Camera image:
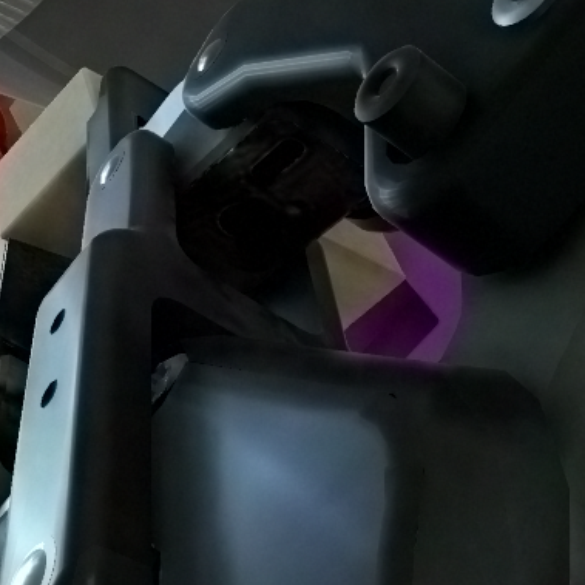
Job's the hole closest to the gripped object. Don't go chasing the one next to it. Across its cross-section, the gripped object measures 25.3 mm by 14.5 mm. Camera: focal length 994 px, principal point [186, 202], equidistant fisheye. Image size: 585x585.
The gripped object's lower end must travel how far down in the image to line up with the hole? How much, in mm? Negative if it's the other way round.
+7.3
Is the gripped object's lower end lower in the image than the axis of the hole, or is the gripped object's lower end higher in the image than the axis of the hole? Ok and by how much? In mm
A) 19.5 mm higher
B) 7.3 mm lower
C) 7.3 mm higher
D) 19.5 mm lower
C
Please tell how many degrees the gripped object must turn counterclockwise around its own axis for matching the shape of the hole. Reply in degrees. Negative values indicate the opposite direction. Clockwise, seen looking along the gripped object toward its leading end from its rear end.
+10
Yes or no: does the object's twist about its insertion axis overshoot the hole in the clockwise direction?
Yes
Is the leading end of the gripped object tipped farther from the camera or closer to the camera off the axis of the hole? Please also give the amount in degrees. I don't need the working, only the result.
4° closer
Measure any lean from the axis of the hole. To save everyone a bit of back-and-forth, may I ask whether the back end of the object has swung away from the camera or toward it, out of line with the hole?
Away
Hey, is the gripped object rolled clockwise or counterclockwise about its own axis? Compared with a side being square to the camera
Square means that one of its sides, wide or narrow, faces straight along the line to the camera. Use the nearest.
clockwise
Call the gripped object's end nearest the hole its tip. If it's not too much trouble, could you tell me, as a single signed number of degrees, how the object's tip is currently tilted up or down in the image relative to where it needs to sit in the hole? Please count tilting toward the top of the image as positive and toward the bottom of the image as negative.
-2°
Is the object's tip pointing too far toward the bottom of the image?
Yes
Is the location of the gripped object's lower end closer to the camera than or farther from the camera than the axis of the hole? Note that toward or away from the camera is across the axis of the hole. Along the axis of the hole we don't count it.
closer
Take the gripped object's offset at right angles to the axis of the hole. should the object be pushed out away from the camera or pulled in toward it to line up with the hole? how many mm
pushed out away from the camera, 7.2 mm
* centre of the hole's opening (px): [378, 339]
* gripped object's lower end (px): [346, 290]
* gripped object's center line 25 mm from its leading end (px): [264, 253]
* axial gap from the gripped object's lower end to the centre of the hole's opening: 27.8 mm
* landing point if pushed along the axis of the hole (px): [415, 318]
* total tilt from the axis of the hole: 4°
